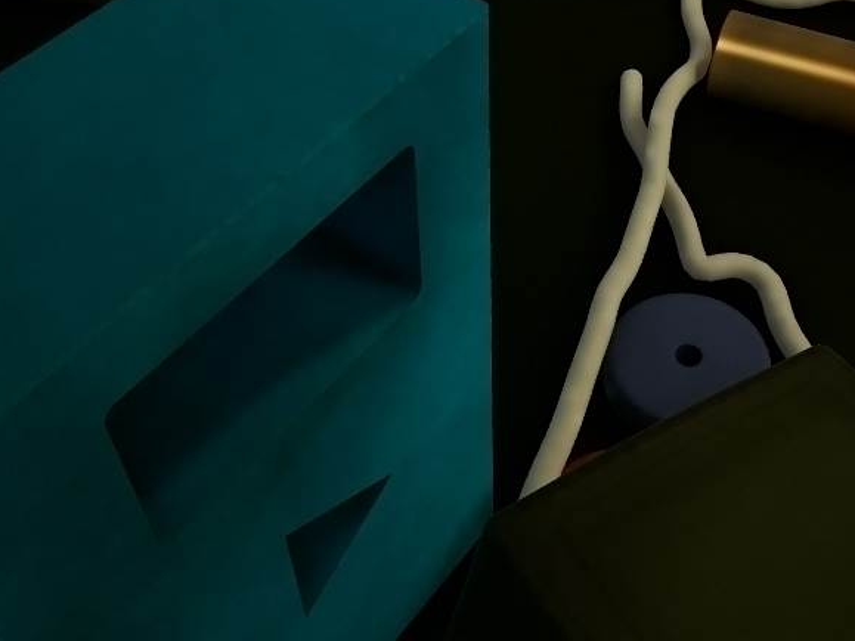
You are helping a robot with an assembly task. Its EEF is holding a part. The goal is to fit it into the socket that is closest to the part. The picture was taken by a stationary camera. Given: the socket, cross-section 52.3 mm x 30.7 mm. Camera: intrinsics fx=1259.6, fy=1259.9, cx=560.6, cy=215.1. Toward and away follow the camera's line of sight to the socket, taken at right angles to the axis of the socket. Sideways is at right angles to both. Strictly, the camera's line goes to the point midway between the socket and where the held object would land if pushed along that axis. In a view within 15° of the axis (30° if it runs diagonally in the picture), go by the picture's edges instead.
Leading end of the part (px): (630, 496)
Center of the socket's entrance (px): (289, 343)
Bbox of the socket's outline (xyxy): [101, 140, 424, 555]
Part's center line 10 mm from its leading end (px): (690, 564)
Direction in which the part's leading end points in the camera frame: [-0.61, -0.60, 0.51]
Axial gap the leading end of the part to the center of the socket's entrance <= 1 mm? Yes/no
No
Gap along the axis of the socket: 48.7 mm
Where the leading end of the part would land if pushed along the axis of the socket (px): (299, 295)
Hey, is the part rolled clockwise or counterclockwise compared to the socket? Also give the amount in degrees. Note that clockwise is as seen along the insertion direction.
Clockwise, 12.9°
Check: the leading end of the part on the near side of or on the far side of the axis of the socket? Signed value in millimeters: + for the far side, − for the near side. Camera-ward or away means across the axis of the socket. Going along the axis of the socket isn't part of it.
-4.6
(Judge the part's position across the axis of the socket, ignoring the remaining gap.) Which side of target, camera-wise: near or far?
Near.
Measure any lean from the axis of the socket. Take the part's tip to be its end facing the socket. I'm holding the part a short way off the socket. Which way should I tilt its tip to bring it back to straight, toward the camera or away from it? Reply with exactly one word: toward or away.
toward
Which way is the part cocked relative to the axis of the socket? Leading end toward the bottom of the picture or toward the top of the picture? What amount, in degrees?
Up, 16.3°
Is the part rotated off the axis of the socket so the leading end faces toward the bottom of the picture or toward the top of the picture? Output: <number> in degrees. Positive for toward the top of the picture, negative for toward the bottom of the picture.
16.3
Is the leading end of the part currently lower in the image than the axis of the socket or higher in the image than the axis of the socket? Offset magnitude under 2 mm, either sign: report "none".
Higher
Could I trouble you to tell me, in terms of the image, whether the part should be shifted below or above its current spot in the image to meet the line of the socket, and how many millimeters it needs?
Below, 5.7 mm
